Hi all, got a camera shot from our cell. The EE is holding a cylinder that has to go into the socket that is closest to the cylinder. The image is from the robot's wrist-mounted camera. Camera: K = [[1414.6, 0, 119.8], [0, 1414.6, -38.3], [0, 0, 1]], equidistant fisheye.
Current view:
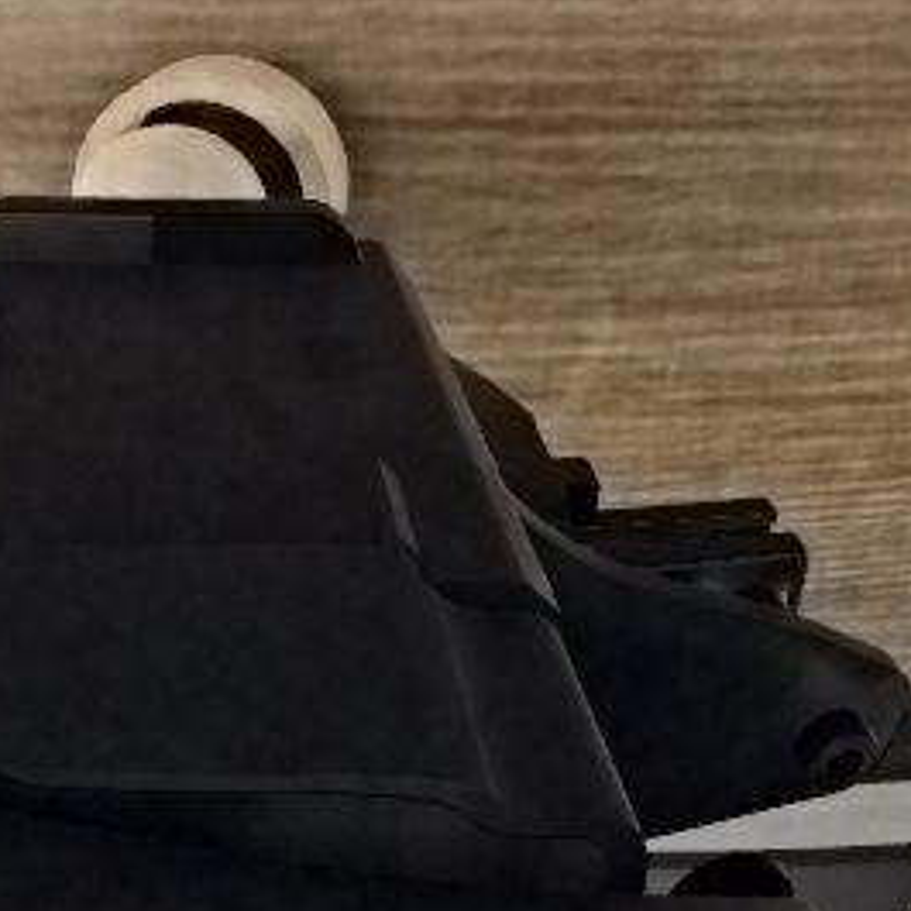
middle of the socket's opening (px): [199, 205]
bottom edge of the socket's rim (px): [197, 305]
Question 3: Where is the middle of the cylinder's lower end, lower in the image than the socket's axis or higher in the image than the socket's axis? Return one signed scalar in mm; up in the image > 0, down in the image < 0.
-0.6
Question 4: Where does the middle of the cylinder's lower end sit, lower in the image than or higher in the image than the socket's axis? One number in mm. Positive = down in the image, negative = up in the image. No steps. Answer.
0.6
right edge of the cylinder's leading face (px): [268, 221]
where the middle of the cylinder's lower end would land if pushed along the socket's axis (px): [182, 207]
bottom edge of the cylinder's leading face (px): [168, 314]
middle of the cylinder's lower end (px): [169, 221]
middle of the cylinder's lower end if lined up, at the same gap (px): [186, 218]
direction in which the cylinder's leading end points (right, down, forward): [0.04, -0.10, 0.99]
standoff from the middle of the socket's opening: 7.2 mm
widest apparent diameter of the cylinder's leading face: 200 px
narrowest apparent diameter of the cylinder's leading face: 189 px
